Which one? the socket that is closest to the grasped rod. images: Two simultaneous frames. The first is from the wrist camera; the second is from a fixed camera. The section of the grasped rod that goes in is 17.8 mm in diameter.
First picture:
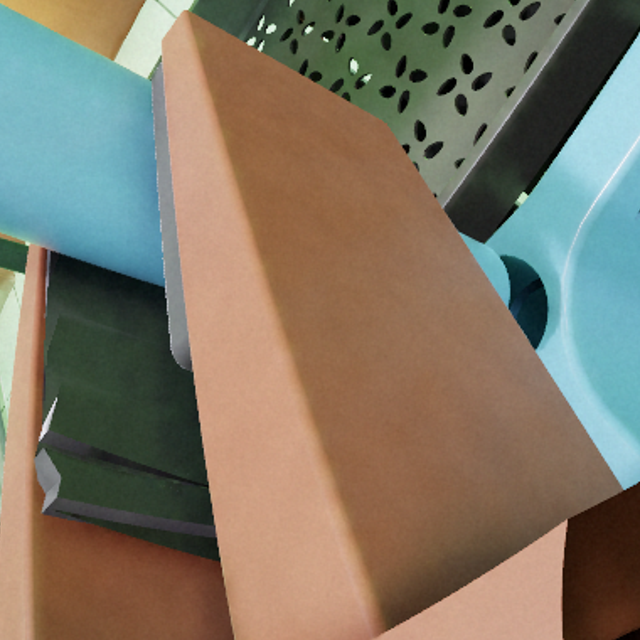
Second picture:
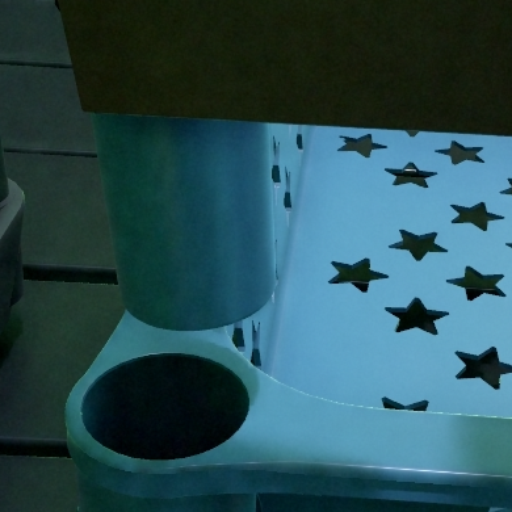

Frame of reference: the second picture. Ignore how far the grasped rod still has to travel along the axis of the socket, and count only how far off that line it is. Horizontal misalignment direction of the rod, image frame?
right

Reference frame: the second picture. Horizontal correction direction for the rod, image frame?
left

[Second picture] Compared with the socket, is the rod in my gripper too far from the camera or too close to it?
It's too far from the camera.

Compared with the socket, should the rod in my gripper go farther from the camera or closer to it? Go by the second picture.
It should go closer to the camera.

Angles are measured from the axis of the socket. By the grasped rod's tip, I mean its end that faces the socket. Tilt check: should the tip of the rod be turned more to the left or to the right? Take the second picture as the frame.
left

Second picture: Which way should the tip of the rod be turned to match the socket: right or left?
Left

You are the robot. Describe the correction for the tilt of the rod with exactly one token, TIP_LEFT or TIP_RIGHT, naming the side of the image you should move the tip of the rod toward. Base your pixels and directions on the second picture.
TIP_LEFT

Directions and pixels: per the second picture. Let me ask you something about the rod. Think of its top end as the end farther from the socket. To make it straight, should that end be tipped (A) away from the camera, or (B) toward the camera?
B

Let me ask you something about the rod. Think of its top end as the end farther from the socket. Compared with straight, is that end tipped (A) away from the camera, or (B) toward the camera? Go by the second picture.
A

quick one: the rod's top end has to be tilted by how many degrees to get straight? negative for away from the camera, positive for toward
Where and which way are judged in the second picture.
+2°
